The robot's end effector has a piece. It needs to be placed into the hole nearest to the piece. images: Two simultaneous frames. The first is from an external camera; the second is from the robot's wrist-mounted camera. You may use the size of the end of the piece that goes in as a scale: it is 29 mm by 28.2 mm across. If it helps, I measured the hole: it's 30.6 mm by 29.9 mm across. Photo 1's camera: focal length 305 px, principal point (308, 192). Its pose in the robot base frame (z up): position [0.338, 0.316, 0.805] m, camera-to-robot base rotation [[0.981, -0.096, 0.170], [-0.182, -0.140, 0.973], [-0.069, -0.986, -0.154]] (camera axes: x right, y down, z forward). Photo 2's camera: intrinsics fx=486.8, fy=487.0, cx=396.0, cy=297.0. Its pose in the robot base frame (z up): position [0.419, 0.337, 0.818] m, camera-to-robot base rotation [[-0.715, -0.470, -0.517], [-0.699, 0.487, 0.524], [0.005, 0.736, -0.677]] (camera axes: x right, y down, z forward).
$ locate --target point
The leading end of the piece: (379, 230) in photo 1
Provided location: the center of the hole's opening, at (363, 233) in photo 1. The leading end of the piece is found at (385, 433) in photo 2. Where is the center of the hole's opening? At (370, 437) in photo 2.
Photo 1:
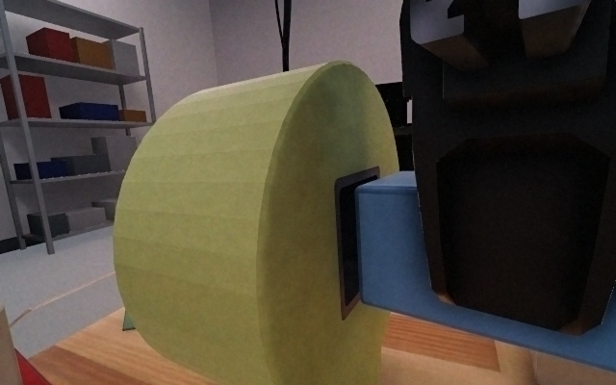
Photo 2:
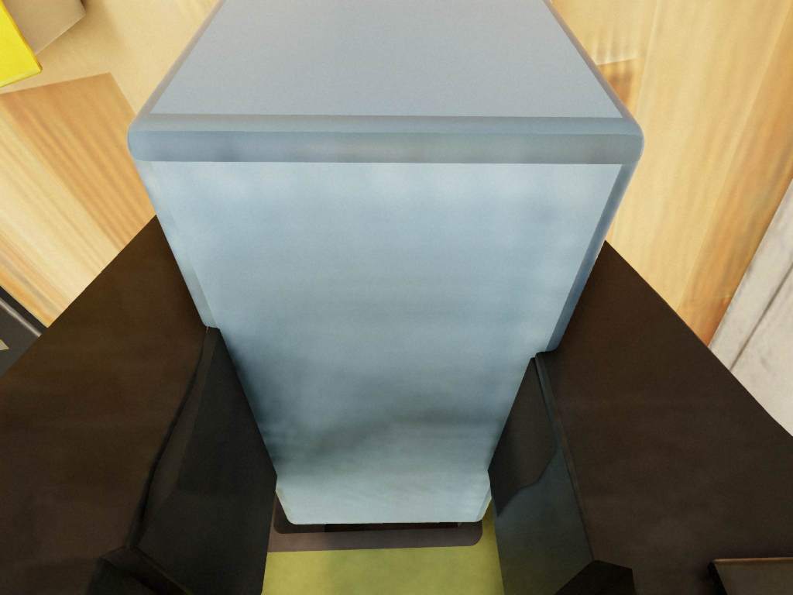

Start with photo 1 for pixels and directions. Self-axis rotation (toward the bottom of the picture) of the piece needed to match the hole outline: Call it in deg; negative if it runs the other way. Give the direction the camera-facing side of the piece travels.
-1

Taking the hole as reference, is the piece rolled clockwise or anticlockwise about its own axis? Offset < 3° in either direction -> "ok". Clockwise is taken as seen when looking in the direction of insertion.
ok

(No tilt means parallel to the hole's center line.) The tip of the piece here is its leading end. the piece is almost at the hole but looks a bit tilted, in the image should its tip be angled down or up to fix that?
its tip should be angled down.

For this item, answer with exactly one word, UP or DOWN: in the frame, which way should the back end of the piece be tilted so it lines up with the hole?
UP

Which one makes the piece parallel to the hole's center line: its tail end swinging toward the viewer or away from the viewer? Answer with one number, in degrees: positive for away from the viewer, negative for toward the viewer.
+6

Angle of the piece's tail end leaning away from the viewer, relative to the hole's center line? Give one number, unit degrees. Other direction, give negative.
-6

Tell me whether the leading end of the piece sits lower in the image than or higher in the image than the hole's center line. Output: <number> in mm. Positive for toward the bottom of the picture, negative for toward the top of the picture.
-1.2

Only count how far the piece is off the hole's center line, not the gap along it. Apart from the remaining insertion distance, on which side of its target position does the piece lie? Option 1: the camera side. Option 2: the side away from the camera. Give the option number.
1

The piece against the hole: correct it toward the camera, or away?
away
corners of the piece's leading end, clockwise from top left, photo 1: (351, 186), (397, 170), (399, 262), (357, 305)
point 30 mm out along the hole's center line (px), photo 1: (484, 244)
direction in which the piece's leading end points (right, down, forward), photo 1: [-0.80, -0.04, 0.60]
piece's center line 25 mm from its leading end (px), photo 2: (387, 337)
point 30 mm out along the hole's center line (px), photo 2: (341, 330)
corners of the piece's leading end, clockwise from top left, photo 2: (307, 360), (462, 360), (484, 525), (286, 527)
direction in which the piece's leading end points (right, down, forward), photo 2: [-0.02, 0.68, 0.73]
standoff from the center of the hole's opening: 5.9 mm
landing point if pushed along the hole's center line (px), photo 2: (389, 449)
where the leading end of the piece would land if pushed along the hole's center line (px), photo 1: (358, 229)

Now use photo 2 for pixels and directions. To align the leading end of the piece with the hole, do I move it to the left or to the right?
left

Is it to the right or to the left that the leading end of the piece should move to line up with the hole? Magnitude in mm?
2.6 mm left
